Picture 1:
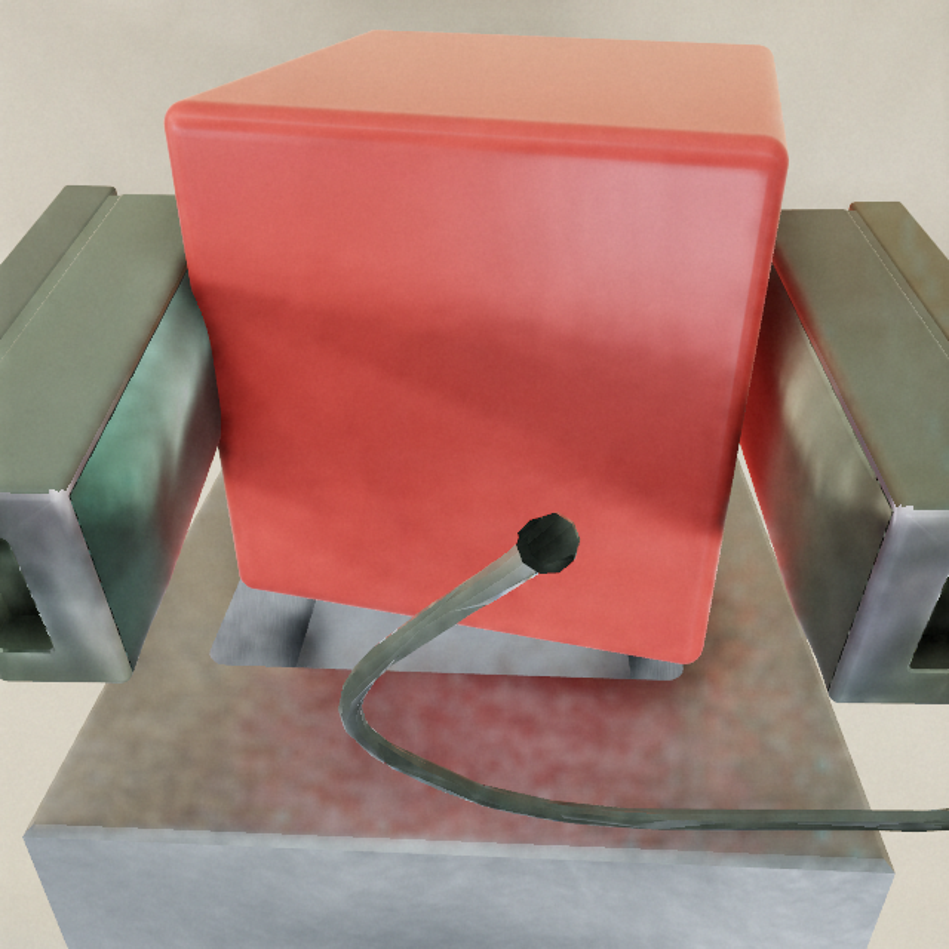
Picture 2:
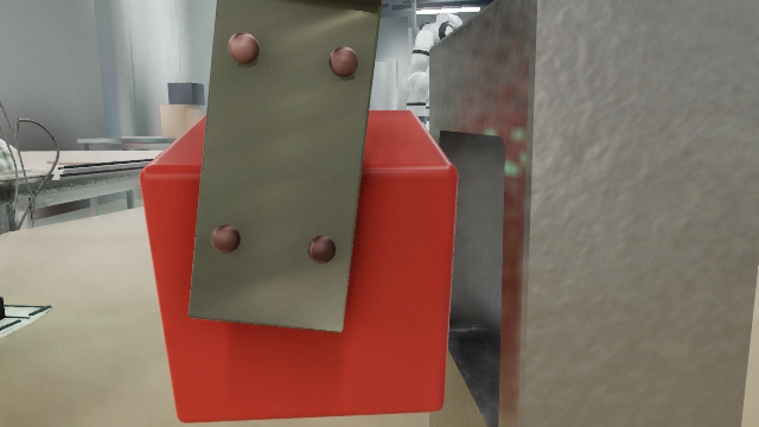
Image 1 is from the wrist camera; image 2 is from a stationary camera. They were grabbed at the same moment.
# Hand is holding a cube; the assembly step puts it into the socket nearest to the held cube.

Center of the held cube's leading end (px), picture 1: (506, 503)
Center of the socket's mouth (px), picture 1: (457, 531)
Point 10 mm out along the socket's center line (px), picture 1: (456, 466)
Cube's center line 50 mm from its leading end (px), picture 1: (517, 68)
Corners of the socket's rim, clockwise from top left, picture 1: (303, 430), (636, 438), (685, 680), (203, 664)
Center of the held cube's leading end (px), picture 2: (429, 244)
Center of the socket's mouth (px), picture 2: (463, 258)
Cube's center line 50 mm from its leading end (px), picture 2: (191, 251)
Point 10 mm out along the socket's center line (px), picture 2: (415, 260)
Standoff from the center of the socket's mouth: 6 mm
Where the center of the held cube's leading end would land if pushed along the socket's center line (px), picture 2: (456, 243)
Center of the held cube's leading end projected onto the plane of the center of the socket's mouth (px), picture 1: (506, 541)
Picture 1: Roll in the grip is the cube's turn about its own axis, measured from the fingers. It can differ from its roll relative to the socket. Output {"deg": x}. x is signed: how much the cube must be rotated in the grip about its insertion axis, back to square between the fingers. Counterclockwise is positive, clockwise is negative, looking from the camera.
{"deg": 13}
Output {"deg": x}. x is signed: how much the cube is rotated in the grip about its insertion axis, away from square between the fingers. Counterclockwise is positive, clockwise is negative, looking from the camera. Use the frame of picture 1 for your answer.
{"deg": -13}
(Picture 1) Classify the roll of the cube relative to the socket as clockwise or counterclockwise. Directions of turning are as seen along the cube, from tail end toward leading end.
Clockwise
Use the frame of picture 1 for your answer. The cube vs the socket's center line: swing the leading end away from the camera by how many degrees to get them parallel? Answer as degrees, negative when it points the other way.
0
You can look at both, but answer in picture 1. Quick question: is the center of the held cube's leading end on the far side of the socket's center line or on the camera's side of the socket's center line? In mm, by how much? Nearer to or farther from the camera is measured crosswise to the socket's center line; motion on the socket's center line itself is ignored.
Camera's side, 2 mm
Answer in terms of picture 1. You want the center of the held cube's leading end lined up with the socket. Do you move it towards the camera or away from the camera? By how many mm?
Away, 2 mm
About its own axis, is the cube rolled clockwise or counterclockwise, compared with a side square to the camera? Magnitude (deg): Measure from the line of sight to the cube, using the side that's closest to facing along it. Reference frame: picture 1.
Clockwise, 12°
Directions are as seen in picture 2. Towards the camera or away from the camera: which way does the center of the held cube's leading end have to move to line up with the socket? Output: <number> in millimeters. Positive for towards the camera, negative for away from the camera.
6
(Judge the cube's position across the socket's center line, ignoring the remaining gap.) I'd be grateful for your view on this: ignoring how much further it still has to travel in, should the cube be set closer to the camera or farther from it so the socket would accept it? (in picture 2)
closer
